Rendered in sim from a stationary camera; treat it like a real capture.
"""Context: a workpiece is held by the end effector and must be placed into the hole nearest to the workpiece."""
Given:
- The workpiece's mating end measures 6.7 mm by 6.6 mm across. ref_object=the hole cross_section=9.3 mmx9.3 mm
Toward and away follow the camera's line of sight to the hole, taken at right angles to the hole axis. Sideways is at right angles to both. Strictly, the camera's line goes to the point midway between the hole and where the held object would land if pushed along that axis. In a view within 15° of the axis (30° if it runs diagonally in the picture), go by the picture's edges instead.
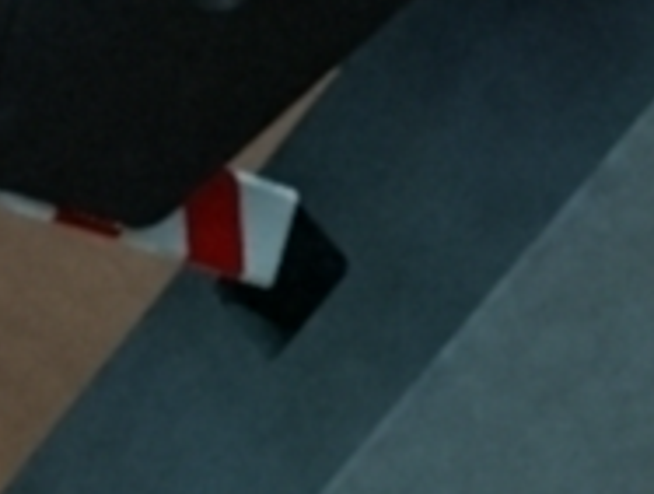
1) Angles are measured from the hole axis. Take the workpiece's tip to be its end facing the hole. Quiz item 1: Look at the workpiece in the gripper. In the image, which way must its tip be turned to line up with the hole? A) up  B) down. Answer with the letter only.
B

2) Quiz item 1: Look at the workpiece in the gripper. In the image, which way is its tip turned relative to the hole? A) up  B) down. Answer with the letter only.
A

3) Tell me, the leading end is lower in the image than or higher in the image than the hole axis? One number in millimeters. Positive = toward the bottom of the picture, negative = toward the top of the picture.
-2.1

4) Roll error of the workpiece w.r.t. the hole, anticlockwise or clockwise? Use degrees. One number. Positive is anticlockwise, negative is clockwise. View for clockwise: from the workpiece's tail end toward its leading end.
25

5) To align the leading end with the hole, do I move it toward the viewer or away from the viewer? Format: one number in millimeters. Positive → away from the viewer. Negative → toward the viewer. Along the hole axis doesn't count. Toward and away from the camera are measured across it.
2.0
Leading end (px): (256, 232)
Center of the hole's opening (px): (279, 277)
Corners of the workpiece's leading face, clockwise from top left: (237, 176), (303, 194), (275, 289), (210, 269)
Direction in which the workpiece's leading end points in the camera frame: [0.61, 0.13, 0.78]
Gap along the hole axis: 6.1 mm
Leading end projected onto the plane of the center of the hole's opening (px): (311, 260)
